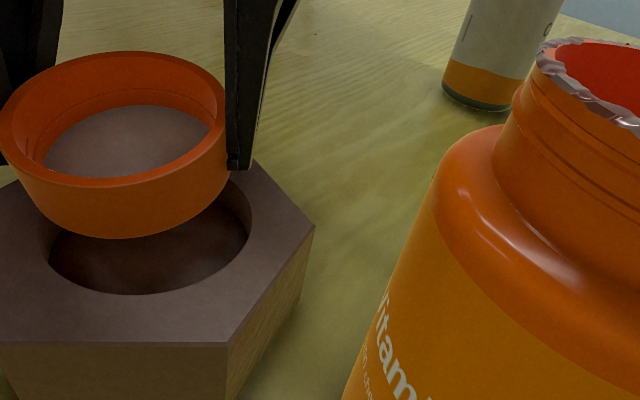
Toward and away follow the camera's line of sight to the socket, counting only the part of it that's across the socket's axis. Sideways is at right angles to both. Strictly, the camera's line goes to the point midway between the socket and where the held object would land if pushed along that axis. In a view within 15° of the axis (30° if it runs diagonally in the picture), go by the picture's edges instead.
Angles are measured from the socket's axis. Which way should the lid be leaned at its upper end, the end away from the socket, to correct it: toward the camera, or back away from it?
Back away from it
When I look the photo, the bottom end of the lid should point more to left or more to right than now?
left
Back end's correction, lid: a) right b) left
a
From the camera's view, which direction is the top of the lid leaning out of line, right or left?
Left
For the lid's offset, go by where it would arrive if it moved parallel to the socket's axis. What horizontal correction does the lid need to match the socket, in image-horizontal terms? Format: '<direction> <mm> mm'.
right 2 mm
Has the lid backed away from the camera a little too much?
Yes
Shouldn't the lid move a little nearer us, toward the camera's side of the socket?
Yes
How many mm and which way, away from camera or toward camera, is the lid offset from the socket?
13 mm away from the camera.
